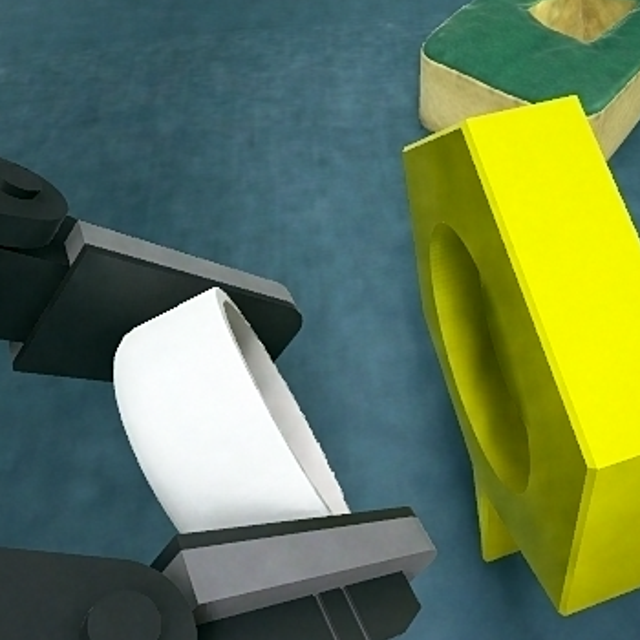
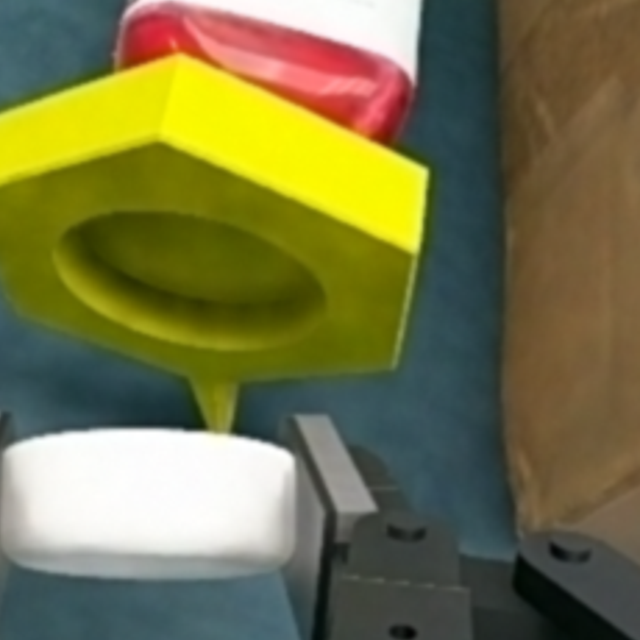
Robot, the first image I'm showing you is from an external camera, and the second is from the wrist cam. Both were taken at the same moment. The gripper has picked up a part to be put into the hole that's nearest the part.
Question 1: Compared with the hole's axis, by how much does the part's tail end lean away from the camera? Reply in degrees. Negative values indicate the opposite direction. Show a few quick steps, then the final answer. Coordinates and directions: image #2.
If it were straight, the part would be seen about 73° from end-on
It's seen about 79° from end-on
Its tail end leans 79 - 73 = 6° away from the camera, so its leading end points towards the camera
Answer: 6
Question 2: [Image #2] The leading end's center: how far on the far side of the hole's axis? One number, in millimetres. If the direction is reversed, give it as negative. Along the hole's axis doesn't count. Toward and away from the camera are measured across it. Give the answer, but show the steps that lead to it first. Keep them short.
Image #2: leading end at (149, 462), hole at (189, 287)
Image #1: leading end at (290, 413), hole at (472, 358)
Let g be the gap along the axis, d the offset away from image #2's camera, and s the offset to the right in image #2
s ≈ 0.1 mm
In image #2 it looks 25.1 mm out along the axis: 0.89 g + 0.45 d = 25.1
In image #1 it looks 0.1 mm across the axis (down is positive): 0.48 d + 0.88 s = 0.1
Solving: g = 28.2 mm, d = 0.0 mm
Answer: 0.0
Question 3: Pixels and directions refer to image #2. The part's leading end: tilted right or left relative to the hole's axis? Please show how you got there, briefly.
Leading end at (149, 462)
10 mm back along its center line: (147, 532)
If it were straight, that would be at (133, 529)
The difference has a component of 14.9 px right
At about 7.24 px/mm, that's 14.9 / 7.24 = 2.1 mm
Its tail end leans asin(2.1 / 10) = 12° that way, so its leading end points left
Answer: left
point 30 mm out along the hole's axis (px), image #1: (276, 416)
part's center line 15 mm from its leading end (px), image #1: (192, 467)
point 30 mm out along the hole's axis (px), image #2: (145, 474)
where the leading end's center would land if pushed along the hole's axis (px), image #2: (189, 287)
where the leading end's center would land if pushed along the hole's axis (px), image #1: (472, 359)
